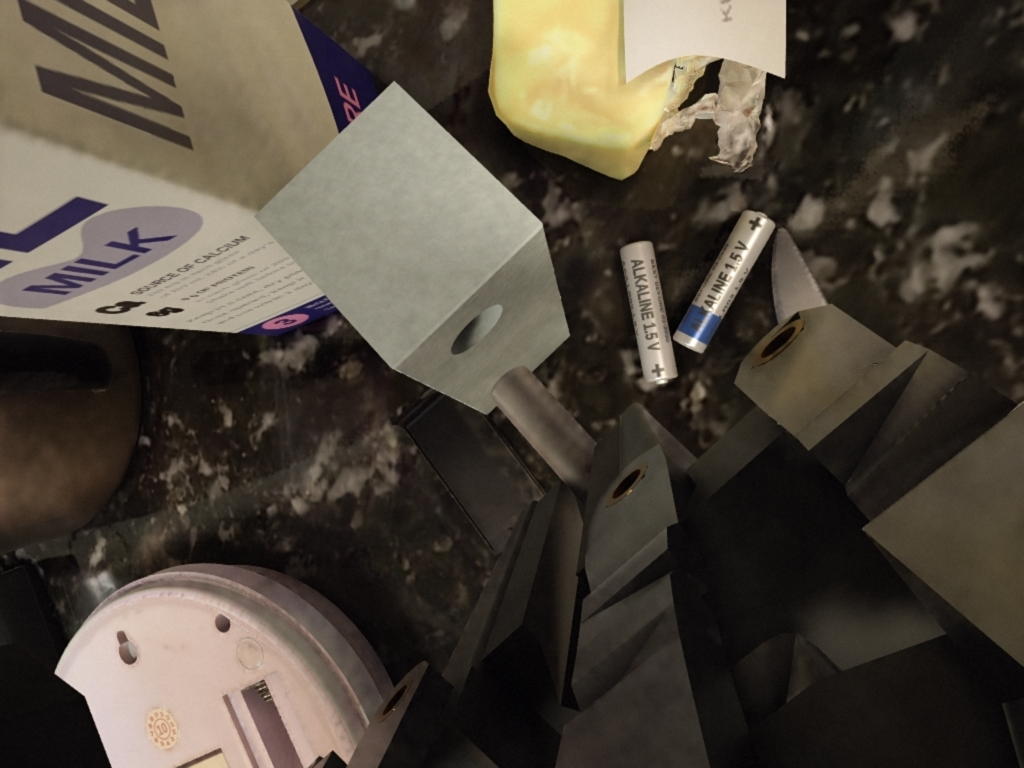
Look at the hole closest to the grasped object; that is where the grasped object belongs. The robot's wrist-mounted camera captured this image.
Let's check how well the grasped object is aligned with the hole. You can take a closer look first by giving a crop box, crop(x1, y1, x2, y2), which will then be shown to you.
crop(410, 290, 640, 520)
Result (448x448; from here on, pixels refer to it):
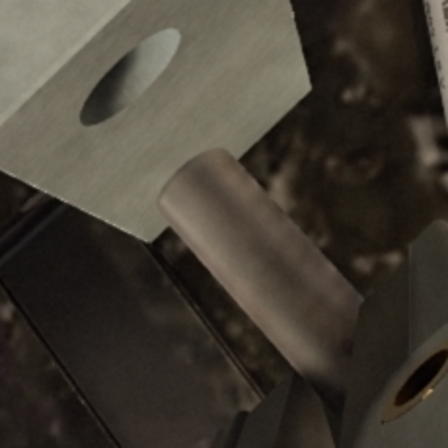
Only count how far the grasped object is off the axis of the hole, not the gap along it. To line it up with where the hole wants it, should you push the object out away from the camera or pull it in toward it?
Pull in
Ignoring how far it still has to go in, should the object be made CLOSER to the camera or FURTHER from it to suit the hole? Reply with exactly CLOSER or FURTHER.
CLOSER
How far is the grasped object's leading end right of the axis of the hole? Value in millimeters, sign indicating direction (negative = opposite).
-2.9
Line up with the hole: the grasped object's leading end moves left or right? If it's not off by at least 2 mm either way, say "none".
right
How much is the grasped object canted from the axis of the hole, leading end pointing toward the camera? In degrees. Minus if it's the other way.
-6
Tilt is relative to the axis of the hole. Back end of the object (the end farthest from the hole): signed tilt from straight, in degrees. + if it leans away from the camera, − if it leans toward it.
-6°
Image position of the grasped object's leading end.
(188, 175)
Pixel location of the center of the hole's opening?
(130, 78)
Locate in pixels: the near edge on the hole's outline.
(116, 62)
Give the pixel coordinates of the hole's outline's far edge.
(143, 92)
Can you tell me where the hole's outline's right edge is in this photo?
(179, 31)
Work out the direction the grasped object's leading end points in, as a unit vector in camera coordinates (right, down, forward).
[-0.64, -0.71, 0.30]
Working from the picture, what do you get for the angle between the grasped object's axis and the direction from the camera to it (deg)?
72°
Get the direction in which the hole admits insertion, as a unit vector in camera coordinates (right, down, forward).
[-0.68, -0.71, 0.20]
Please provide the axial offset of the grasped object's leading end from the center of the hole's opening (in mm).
11.9 mm
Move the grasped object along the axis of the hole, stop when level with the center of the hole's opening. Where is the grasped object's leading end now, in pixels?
(117, 101)
